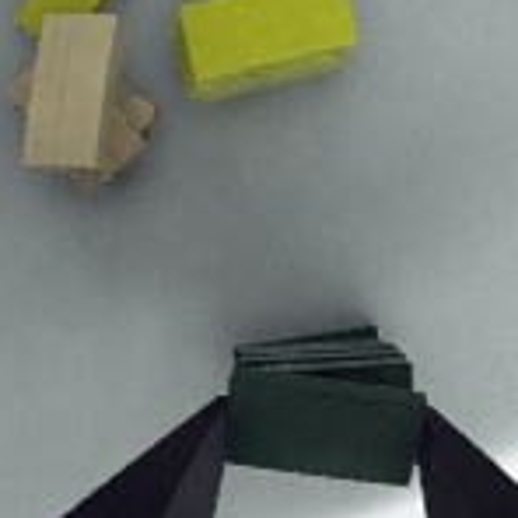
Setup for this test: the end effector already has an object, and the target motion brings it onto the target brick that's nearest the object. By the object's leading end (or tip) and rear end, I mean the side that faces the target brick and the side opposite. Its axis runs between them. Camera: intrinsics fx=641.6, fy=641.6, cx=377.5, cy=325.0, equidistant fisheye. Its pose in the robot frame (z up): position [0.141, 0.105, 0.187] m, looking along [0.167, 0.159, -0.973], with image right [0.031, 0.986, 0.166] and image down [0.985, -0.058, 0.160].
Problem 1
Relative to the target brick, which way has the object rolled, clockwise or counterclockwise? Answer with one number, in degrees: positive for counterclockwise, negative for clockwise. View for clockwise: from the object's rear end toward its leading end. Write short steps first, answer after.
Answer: Across its leading end, its midline runs from (229, 406) to (415, 432)
Matched to the target brick, that would run from (229, 422) to (417, 417)
So it's rolled about 11° clockwise
Answer: -11
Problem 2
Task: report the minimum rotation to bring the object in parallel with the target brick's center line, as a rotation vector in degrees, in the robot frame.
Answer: [-6, -12, 0]
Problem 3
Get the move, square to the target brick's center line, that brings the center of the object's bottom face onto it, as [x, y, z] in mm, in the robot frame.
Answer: [0.5, 0.4, 0.0]
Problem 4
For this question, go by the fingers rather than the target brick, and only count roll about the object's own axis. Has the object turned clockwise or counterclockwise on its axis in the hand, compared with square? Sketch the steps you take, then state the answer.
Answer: Across its leading end, its midline runs from (229, 406) to (415, 432)
Square in the fingers, that would run from (229, 415) to (417, 424)
So it's rolled about 6° clockwise
Answer: clockwise
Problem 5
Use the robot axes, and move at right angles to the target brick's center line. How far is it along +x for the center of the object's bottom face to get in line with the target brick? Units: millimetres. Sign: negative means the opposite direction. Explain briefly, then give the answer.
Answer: Move right ≈ 0.3 mm, along [-0.21, 0.98, 0.00]
Move to the far side ≈ 0.6 mm, along [0.98, 0.21, 0.00]
x: 0.3 × -0.21 + 0.6 × 0.98 = 0.5 mm
Answer: +0.5
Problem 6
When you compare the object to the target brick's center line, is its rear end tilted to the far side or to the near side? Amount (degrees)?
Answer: far side, 10 deg
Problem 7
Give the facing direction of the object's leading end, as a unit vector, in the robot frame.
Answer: [-0.20, 0.11, -0.97]
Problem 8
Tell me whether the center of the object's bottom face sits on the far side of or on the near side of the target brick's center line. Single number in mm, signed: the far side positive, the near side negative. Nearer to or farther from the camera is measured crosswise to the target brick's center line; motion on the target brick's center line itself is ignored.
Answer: -0.6
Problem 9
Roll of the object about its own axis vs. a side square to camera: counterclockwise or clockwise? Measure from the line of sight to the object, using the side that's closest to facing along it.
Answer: clockwise
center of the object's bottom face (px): (323, 420)
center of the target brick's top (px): (322, 413)
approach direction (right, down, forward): [-0.17, -0.16, 0.97]
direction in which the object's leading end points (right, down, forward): [-0.06, -0.36, 0.93]
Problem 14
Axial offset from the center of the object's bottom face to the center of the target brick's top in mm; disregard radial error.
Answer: Unclear at this size: about 5 to 21 mm. A closer look would help.
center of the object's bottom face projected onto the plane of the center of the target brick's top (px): (320, 411)
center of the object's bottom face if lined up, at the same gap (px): (325, 422)
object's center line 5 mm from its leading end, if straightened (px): (325, 427)
